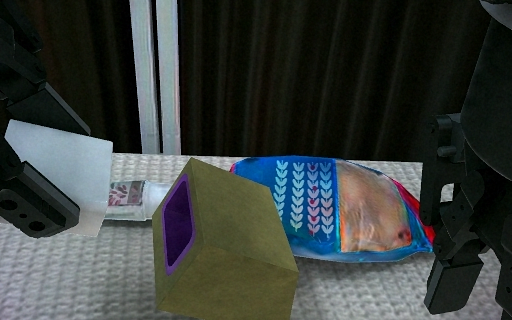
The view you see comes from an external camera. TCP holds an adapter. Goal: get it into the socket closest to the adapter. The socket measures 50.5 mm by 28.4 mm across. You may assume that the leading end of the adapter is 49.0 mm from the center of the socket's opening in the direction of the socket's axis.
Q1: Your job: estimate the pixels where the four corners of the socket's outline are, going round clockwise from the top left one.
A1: (185, 177), (193, 236), (168, 270), (163, 209)
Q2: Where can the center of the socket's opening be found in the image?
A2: (177, 221)
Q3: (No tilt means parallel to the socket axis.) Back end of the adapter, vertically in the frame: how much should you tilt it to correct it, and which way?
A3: 8°, up
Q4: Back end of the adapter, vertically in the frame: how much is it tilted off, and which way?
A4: 8°, down
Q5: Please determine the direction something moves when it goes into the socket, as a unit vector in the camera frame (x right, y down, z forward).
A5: [0.82, 0.34, 0.47]
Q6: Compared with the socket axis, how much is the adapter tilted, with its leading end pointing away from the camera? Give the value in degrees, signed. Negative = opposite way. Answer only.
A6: -5
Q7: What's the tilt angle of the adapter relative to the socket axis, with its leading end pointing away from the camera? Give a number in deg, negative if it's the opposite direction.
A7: -5
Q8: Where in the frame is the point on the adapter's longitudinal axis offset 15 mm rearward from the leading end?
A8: (73, 182)
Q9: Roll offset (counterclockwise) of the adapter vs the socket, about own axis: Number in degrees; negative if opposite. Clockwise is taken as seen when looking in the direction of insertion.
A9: -7
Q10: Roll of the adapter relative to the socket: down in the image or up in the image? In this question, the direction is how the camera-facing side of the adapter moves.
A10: Down
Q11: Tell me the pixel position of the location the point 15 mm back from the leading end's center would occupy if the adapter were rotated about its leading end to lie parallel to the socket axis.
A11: (75, 178)
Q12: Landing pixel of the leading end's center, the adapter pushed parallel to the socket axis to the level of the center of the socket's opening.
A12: (190, 215)
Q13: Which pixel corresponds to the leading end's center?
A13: (104, 187)
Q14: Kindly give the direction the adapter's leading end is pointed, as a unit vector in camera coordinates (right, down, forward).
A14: [0.89, 0.21, 0.40]
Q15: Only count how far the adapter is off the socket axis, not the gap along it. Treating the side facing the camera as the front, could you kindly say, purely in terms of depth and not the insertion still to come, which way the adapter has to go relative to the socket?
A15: Toward the back
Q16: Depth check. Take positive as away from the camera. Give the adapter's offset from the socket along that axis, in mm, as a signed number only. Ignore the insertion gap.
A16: -15
